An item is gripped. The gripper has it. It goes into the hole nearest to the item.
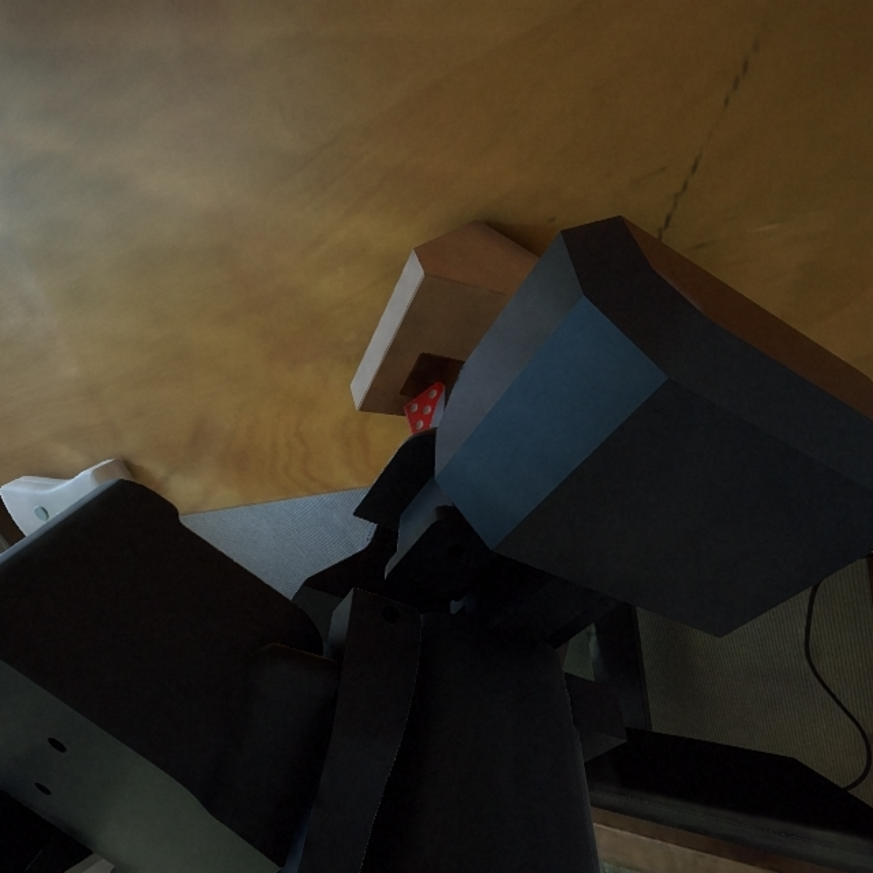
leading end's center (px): (433,403)
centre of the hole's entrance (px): (433,378)
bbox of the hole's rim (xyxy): [397, 352, 469, 402]
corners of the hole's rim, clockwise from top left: (421,352), (469,360), (444,402), (397,395)
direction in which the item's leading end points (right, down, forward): [-0.24, -0.74, 0.63]
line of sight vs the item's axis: 48.1°
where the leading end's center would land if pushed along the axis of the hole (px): (431,399)
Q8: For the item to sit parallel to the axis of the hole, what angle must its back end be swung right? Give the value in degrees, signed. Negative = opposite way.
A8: +1.8
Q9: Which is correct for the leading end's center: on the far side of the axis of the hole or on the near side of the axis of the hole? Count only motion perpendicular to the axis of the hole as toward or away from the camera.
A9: far side
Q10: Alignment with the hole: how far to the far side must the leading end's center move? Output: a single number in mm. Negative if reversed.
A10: -9.3
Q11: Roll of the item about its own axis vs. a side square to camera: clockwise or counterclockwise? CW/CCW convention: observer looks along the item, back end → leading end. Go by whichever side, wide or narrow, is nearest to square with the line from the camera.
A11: counterclockwise
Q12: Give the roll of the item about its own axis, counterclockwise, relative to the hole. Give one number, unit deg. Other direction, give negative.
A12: -26.4
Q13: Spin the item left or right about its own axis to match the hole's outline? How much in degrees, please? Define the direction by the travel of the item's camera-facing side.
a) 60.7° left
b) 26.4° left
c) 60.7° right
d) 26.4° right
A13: b
